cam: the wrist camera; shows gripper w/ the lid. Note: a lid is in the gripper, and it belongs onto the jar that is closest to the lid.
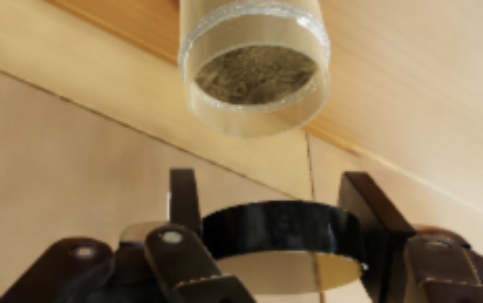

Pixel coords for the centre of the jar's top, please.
(256, 95)

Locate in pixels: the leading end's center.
(274, 231)

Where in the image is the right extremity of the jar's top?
(331, 86)

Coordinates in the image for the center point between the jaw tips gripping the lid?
(265, 201)

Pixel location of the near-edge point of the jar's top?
(250, 41)

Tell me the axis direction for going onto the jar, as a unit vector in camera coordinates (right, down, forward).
[0.03, -0.77, 0.64]

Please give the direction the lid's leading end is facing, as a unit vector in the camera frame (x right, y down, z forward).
[0.02, -0.86, 0.50]

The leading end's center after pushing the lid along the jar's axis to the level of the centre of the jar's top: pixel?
(264, 143)

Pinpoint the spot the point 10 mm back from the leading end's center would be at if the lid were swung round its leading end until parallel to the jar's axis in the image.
(278, 264)

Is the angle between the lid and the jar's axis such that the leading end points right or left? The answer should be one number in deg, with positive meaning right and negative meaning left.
+1

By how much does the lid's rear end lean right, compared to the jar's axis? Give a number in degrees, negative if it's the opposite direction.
-1

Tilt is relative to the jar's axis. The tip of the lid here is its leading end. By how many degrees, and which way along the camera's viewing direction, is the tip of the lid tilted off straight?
10° toward the camera

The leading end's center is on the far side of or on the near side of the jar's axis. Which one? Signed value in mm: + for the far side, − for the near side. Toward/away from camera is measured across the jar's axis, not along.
+22.6

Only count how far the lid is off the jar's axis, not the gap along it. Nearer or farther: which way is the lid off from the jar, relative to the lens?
Farther
